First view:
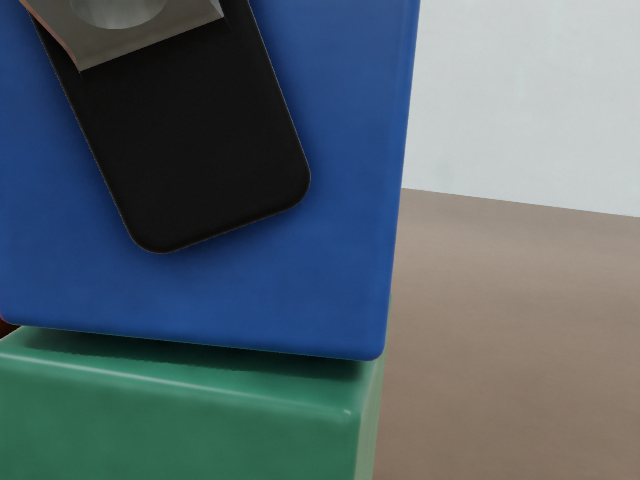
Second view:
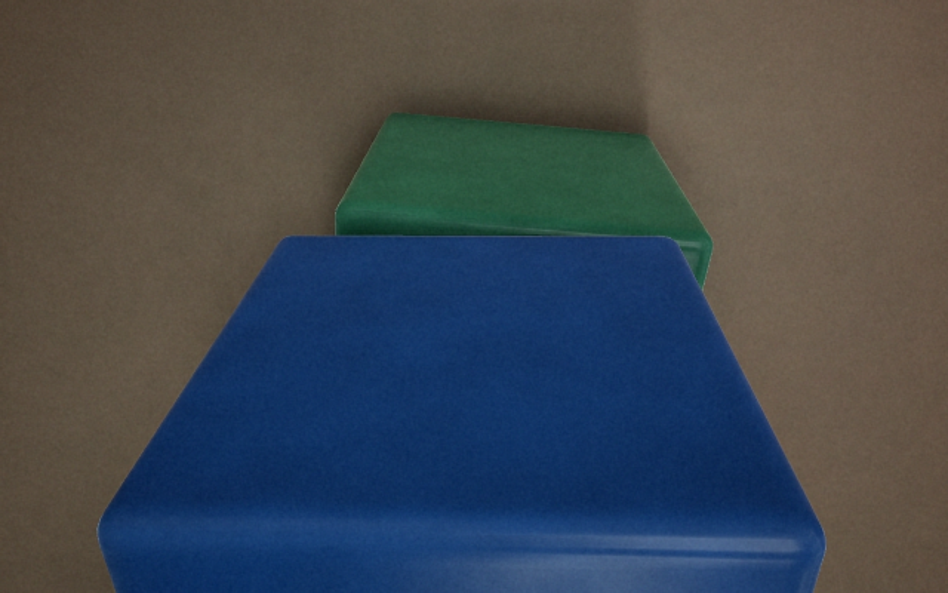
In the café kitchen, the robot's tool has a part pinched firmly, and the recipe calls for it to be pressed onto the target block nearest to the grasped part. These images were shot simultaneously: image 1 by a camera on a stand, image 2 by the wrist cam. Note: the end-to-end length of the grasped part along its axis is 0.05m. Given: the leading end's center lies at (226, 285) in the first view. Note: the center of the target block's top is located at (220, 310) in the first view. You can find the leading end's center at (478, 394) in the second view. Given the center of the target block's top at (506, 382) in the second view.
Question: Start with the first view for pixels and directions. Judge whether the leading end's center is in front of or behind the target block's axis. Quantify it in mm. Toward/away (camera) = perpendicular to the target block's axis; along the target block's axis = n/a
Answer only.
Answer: 3.9 mm behind
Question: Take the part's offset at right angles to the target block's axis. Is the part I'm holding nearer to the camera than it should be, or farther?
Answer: It's farther than it should be.
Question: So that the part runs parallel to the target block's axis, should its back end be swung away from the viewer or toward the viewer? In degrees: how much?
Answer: 0°
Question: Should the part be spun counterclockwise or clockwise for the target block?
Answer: Clockwise
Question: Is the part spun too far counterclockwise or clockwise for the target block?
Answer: Counterclockwise
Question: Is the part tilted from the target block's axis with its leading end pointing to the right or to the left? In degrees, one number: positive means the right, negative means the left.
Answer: 0
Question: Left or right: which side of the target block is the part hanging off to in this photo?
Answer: right
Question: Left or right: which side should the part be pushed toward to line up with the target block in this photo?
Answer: left
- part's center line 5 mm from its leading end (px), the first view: (227, 254)
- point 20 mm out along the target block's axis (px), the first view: (225, 182)
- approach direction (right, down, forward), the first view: [-0.08, 0.96, 0.26]
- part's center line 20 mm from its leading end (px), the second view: (473, 496)
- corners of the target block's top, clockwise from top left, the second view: (332, 206), (719, 239), (646, 524), (336, 498)
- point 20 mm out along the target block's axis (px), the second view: (507, 479)
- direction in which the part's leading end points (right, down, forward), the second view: [0.03, -0.47, 0.88]
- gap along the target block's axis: 2.8 mm
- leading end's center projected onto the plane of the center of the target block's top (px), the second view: (479, 382)
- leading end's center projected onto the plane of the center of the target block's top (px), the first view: (225, 301)
